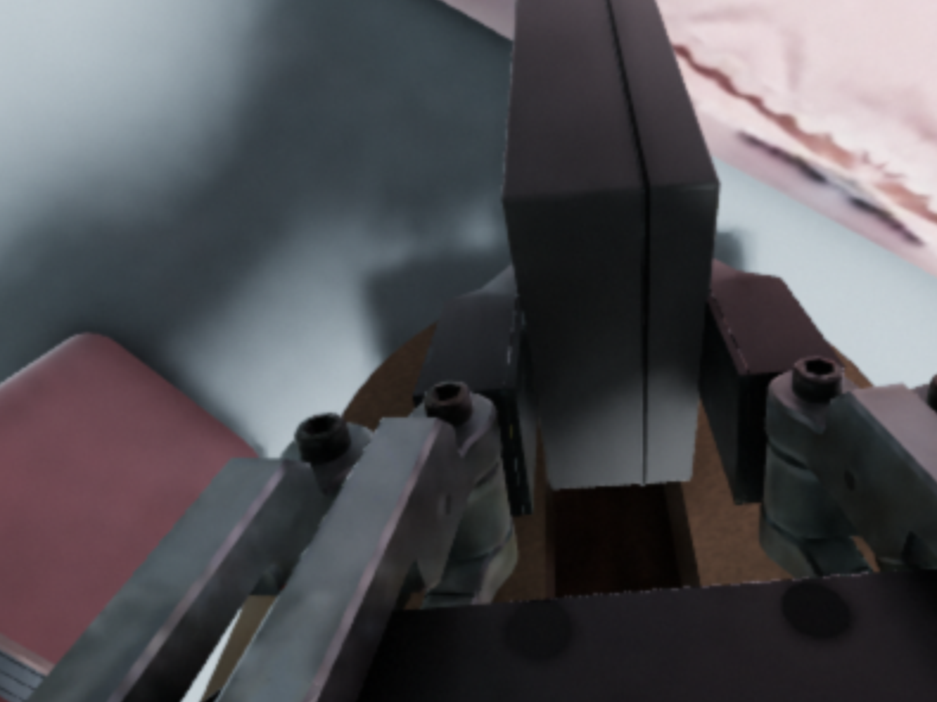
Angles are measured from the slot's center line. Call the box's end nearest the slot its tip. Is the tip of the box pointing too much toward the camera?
No

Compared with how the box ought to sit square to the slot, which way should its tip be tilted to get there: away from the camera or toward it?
Toward it

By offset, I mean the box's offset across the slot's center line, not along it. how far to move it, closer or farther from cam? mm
closer, 22.2 mm

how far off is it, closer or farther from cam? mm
farther, 22.2 mm
